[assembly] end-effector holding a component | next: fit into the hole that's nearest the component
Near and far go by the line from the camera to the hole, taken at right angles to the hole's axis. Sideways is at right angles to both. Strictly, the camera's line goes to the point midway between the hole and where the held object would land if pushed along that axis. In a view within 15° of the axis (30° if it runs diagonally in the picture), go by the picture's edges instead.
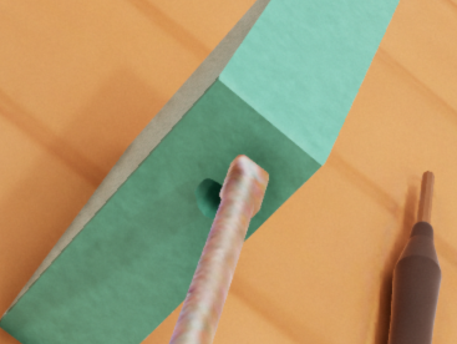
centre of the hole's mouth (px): (216, 202)
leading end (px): (250, 169)
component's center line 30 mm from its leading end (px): (211, 285)
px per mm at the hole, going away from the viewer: 5.9
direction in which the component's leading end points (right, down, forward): [0.09, -0.42, 0.90]
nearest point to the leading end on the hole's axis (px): (208, 216)
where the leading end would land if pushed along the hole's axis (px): (258, 155)
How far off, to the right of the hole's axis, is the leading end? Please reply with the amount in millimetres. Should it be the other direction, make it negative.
+1.7
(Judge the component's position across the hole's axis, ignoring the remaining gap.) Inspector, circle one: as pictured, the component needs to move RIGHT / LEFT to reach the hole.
Left
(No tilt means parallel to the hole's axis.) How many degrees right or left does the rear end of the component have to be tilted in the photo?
5° left.
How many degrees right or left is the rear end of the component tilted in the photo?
5° right.
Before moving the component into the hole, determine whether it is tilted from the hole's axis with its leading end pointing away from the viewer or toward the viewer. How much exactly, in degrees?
away, 8 deg
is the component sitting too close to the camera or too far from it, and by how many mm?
too close to the camera, 10.2 mm
